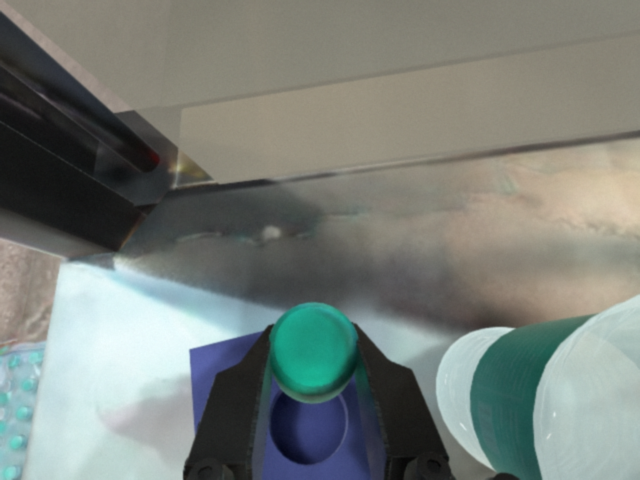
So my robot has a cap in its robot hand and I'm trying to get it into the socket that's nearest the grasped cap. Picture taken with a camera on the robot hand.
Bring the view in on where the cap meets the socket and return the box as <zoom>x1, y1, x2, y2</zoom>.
<zoom>170, 220, 430, 480</zoom>
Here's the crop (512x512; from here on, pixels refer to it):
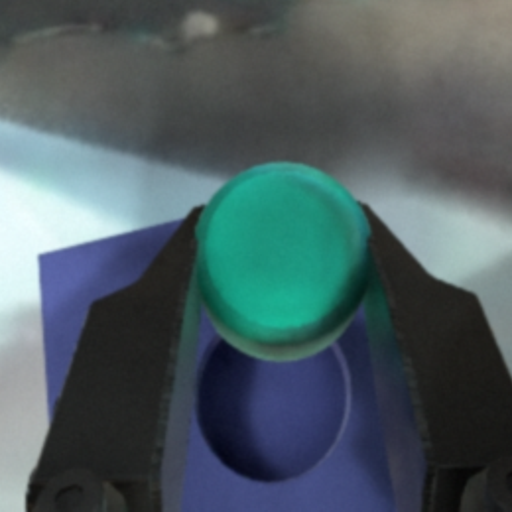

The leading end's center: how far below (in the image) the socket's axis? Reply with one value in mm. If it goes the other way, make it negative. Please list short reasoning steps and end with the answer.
Leading end at (281, 271), socket at (272, 389)
Gap along the axis ≈ 23.0 mm
Pushed straight in, it lands at (280, 296)
Its miss has a component of 92.1 px up in the image
Scale that way ≈ 5.2 px/mm
Offset = 92.1 / 5.2 = 17.7 mm
=> -17.7

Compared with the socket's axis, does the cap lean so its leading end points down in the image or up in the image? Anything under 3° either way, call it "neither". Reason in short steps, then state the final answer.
Leading end at (281, 271)
10 mm back along its center line: (282, 256)
If it were straight, that would be at (281, 257)
The difference has a component of 0.5 px up in the image
At about 5.84 px/mm, that's 0.5 / 5.84 = 0.1 mm
Its rear end leans asin(0.1 / 10) = 1° that way, so its leading end points down in the image
=> neither
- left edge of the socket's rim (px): (193, 388)
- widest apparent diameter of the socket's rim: 176 px
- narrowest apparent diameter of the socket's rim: 156 px
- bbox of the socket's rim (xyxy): [193, 306, 350, 482]
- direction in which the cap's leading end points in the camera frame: [-0.04, 0.54, 0.84]
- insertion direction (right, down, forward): [-0.03, 0.53, 0.85]
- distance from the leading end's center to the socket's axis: 17.8 mm
